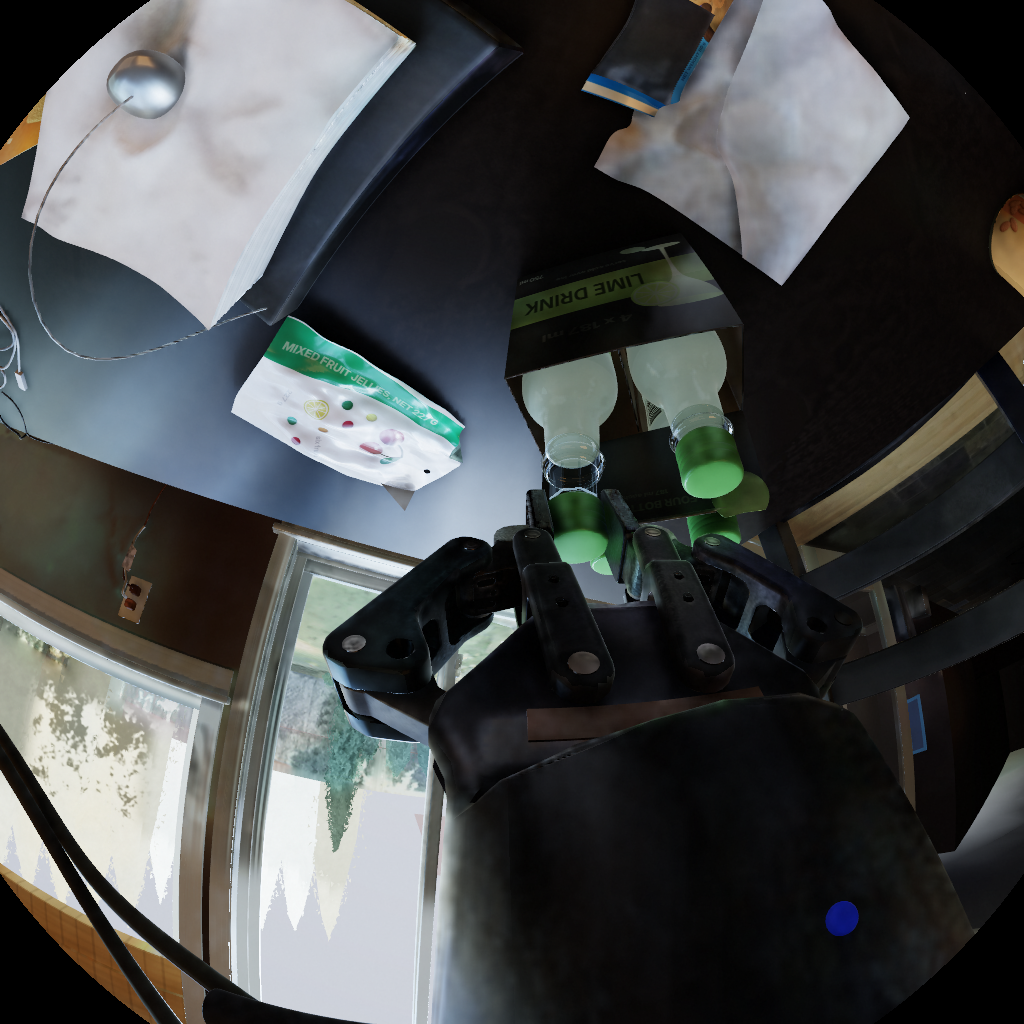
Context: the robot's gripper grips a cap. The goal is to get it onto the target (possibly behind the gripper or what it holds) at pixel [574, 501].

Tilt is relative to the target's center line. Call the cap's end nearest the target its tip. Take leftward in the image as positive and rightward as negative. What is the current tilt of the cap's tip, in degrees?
5°
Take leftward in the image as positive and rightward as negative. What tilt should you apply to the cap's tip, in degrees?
-5°
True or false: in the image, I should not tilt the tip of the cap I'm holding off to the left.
True
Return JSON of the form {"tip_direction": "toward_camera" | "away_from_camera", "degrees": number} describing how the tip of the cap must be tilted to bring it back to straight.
{"tip_direction": "toward_camera", "degrees": 4}
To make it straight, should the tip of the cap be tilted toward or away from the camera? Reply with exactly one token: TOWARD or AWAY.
TOWARD
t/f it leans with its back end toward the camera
true
